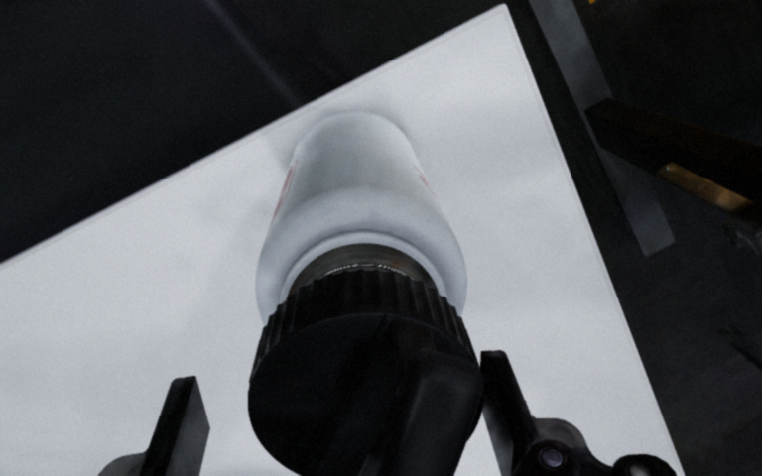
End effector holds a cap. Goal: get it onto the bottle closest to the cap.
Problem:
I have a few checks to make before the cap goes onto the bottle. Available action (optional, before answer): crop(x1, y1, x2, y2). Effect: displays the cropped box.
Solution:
crop(210, 66, 620, 476)
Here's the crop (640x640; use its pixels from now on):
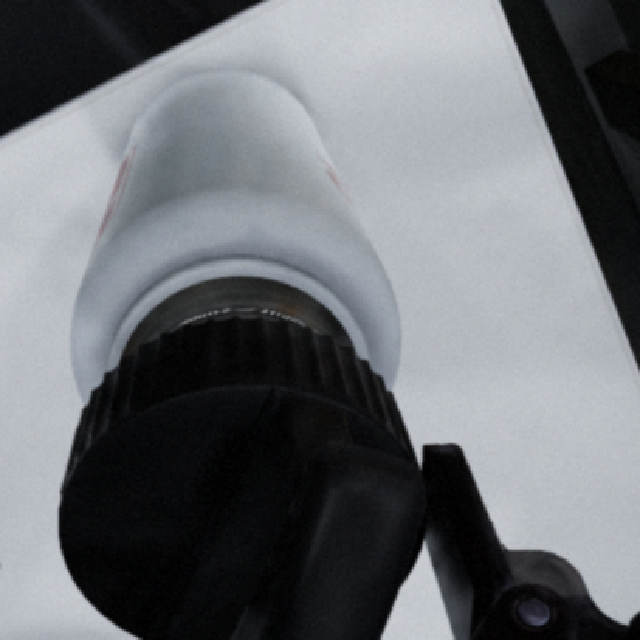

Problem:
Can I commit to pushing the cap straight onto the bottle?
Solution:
No. Tilt the cap's rear end 7 degrees toward the viewer, pivoting on its leading end. Shift the cap 6.4 mm away from the viewer. Then push it straight on.

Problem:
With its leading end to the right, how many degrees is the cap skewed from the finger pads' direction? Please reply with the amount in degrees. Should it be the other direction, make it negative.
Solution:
0
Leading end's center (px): (241, 454)
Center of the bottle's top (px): (241, 418)
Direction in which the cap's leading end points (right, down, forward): [-0.06, -0.48, 0.88]
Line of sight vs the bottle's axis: 31 degrees
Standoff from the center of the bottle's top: 25.3 mm
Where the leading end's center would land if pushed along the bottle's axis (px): (237, 394)
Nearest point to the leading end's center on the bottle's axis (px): (245, 480)
